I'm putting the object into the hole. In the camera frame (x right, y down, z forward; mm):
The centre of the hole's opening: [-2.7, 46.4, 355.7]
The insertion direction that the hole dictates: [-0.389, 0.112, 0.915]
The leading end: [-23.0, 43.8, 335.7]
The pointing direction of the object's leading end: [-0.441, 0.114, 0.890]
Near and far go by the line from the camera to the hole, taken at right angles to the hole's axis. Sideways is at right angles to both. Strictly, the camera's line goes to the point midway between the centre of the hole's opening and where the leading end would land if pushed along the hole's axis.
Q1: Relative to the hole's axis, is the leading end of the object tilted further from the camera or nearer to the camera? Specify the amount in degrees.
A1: Nearer, 3°

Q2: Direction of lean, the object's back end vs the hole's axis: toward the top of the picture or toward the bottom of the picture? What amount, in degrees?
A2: 0°

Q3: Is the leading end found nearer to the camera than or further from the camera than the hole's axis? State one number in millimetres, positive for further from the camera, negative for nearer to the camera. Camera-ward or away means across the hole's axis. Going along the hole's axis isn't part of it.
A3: -26.6
